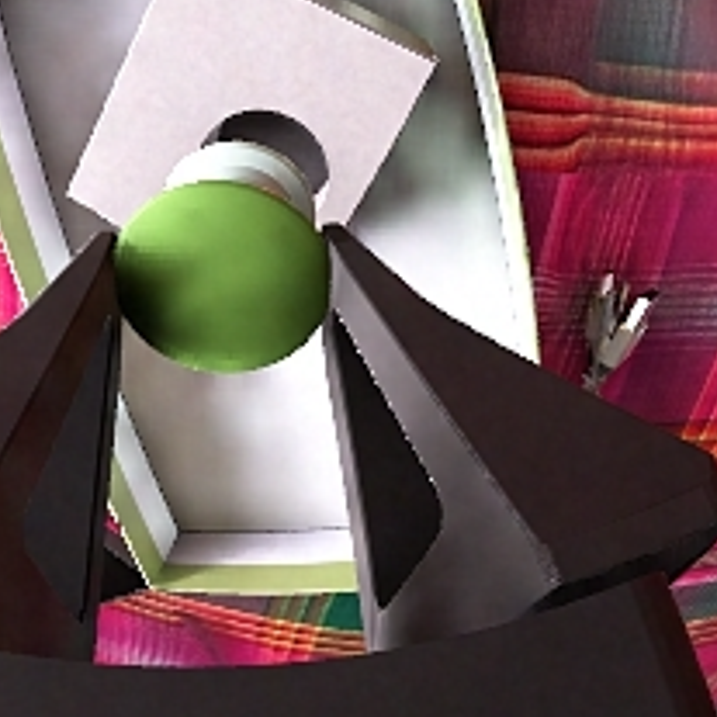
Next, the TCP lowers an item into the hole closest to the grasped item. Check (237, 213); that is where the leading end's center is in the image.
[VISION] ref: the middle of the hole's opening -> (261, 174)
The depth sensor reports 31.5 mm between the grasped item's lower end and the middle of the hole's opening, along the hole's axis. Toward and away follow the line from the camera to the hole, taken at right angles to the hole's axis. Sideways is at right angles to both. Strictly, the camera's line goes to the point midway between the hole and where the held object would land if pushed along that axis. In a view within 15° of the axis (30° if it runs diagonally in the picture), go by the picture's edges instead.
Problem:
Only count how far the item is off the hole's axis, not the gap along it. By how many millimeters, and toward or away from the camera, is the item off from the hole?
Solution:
2.4 mm toward the camera.
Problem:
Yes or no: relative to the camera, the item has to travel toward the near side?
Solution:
No
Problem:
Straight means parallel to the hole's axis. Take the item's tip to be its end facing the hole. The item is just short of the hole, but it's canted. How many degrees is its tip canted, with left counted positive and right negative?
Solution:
+7°
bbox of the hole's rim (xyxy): [196, 109, 328, 236]
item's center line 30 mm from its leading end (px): (220, 285)
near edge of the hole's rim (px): (294, 118)
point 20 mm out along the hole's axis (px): (244, 202)
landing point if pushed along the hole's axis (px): (266, 167)
